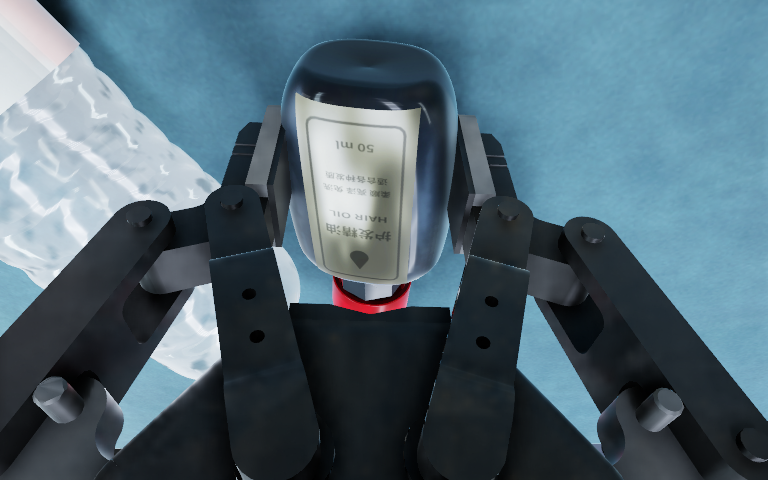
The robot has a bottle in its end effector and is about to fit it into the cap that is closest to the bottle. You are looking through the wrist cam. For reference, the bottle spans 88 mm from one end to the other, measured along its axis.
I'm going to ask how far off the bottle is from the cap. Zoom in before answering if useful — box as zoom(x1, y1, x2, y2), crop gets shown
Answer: zoom(200, 90, 490, 380)
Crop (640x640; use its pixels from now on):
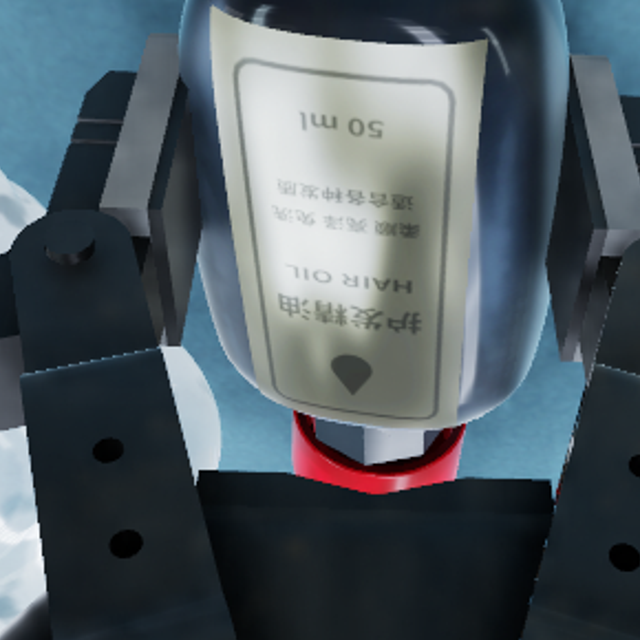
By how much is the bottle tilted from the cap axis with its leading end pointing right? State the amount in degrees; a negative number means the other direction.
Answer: 4
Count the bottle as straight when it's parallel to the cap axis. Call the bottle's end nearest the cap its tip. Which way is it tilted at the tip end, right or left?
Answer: right
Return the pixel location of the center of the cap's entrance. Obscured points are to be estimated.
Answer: [380, 403]
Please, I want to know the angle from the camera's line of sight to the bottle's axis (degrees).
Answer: 37°
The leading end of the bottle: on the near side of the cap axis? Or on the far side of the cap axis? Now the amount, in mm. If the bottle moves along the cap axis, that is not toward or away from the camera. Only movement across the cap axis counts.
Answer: Near side, 2 mm
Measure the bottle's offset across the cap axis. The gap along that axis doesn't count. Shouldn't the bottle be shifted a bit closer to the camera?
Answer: No
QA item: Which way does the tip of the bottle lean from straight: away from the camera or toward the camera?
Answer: The tip leans 2° away from the camera.
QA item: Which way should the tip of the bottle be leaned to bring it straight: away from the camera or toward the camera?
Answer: The tip should be leaned 2° toward the camera.
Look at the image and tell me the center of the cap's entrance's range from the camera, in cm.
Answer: 19.3 cm
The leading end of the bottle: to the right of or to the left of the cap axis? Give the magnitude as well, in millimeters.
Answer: 0 mm
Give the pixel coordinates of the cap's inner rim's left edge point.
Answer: [303, 395]
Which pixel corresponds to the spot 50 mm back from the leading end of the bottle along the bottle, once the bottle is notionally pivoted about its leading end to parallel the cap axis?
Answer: [403, 186]
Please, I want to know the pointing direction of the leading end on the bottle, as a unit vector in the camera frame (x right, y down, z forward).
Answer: [-0.01, 0.65, 0.76]
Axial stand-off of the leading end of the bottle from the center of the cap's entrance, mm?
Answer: 2 mm
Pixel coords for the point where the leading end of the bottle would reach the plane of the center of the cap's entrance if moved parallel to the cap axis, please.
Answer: [378, 411]
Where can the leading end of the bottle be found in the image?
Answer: [379, 404]
